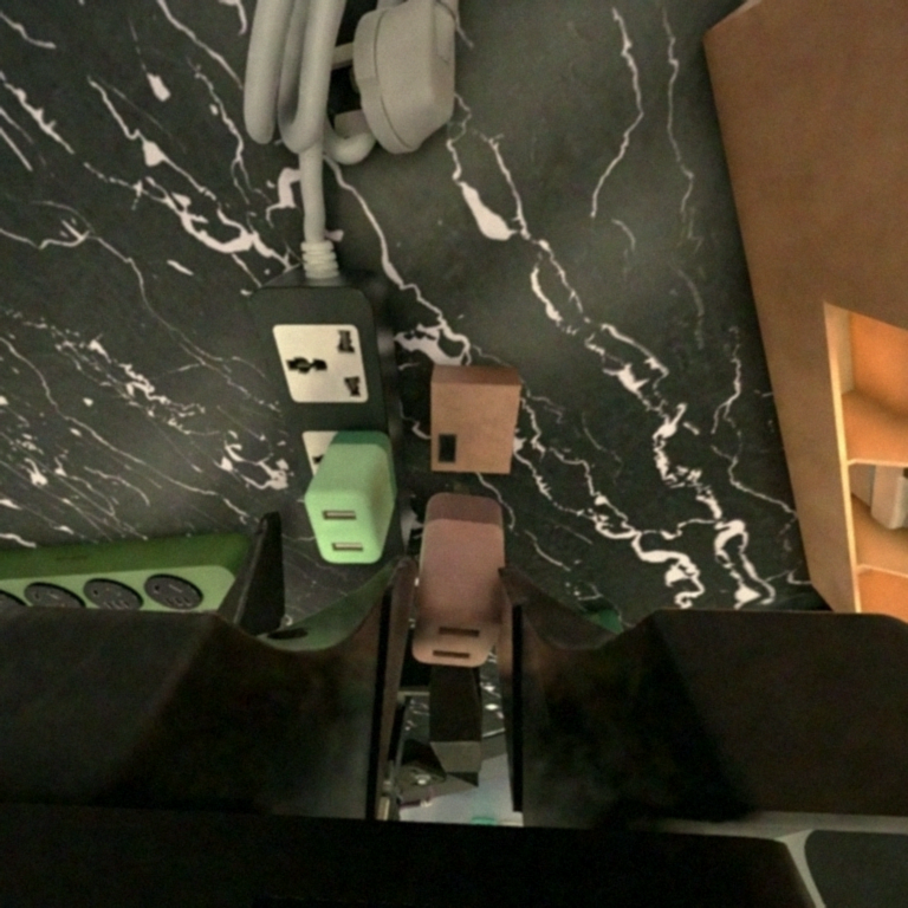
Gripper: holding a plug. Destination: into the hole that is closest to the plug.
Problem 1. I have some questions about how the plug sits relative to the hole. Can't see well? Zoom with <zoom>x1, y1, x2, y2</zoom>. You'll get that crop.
<zoom>310, 400, 550, 640</zoom>
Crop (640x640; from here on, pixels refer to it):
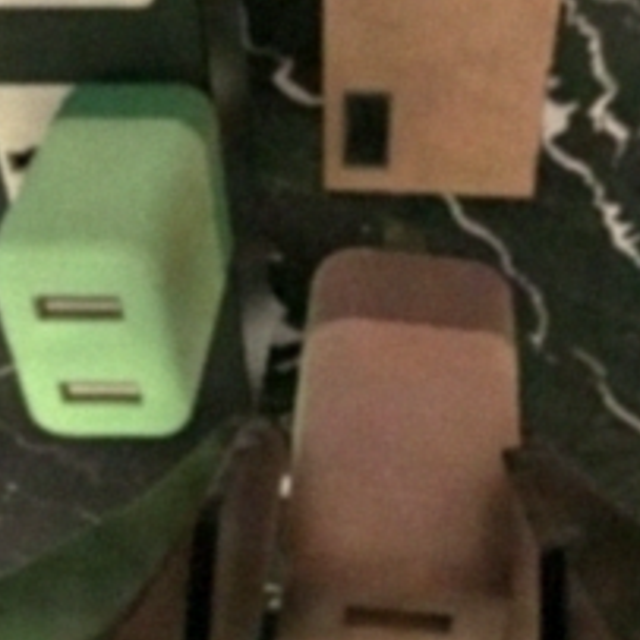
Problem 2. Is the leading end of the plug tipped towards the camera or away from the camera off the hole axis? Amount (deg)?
8° towards
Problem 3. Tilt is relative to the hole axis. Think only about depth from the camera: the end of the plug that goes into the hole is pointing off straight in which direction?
Toward the camera
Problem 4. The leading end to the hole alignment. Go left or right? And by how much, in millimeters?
7.0 mm left
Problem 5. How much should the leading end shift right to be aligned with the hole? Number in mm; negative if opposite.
-7.0
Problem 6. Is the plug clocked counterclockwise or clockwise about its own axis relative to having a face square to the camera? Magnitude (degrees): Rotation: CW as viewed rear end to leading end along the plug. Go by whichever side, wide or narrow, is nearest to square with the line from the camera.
7° clockwise
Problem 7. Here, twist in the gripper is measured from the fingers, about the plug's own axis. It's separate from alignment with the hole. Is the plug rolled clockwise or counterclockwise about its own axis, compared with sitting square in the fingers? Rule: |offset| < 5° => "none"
Clockwise
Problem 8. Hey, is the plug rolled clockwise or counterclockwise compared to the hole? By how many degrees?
6° clockwise
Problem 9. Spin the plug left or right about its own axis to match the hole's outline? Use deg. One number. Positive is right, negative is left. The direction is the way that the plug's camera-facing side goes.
-6
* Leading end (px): (400, 254)
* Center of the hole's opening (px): (366, 131)
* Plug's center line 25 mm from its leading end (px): (396, 388)
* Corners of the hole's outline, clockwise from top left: (345, 94), (389, 96), (386, 166), (344, 164)
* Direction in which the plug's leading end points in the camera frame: [0.03, -0.68, 0.73]
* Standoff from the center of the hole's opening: 35.1 mm
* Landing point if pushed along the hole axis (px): (403, 130)
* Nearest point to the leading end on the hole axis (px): (356, 254)
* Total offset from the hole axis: 7.0 mm
